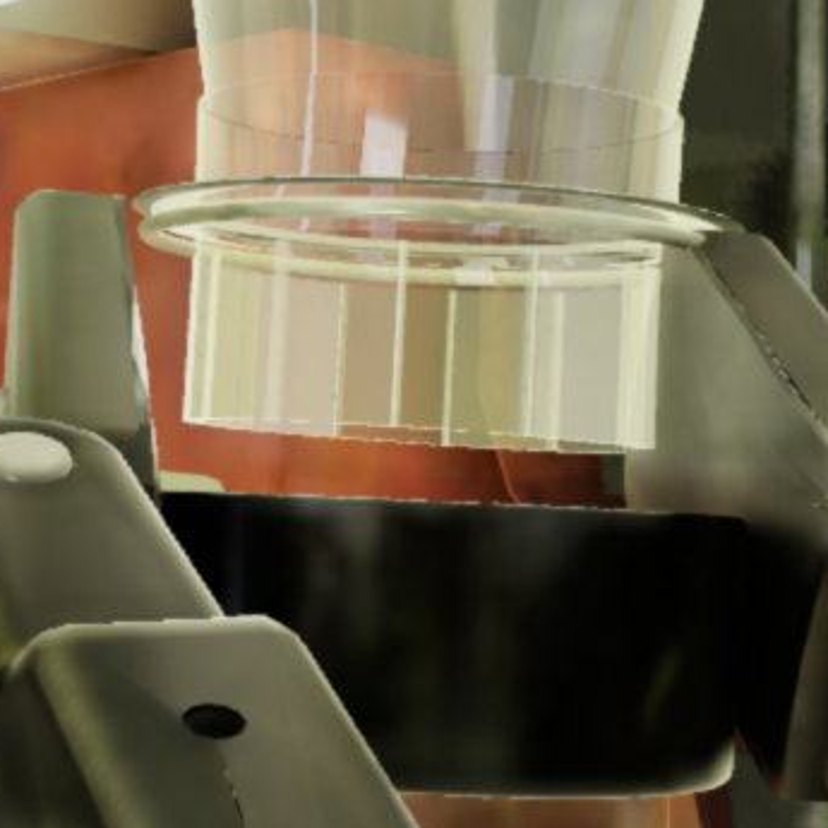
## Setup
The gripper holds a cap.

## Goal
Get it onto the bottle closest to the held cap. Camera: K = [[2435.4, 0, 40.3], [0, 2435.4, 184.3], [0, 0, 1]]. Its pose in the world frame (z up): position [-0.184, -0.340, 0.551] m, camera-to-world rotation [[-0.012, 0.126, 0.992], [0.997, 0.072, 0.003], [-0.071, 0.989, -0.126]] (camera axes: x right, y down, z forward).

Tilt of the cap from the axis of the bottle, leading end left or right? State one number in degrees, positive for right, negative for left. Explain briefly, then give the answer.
Leading end at (411, 502)
10 mm back along its center line: (406, 663)
If it were straight, that would be at (402, 663)
The difference has a component of 3.7 px right
At about 16.22 px/mm, that's 3.7 / 16.22 = 0.2 mm
Its back end leans asin(0.2 / 10) = 1° that way, so its leading end points left
Final answer: -1
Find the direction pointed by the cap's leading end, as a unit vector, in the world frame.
[0.01, -0.02, -1.00]
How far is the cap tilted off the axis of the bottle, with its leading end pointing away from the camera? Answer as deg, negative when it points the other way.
0
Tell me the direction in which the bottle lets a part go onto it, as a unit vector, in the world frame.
[0.00, 0.00, -1.00]
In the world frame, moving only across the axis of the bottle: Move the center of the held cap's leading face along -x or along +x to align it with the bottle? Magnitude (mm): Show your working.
Move right ≈ 0.4 mm, along [-0.16, 0.99, 0.00]
Move farther from the camera ≈ 21.3 mm, along [0.99, 0.16, 0.00]
x: 0.4 × -0.16 + 21.3 × 0.99 = 21.0 mm
Final answer: +x, 21.0 mm
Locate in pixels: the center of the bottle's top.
(420, 436)
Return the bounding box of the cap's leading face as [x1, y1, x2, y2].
[90, 485, 744, 518]
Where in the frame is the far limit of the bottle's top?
(419, 444)
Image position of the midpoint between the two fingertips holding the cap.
(370, 328)
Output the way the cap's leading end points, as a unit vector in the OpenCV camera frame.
[0.05, -0.99, 0.13]
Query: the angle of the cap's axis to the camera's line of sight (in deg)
89 degrees
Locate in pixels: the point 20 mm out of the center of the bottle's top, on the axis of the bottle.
(405, 719)
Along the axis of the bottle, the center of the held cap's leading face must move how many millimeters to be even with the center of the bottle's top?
4.9 mm
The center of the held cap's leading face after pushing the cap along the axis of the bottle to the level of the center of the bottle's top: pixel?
(415, 424)
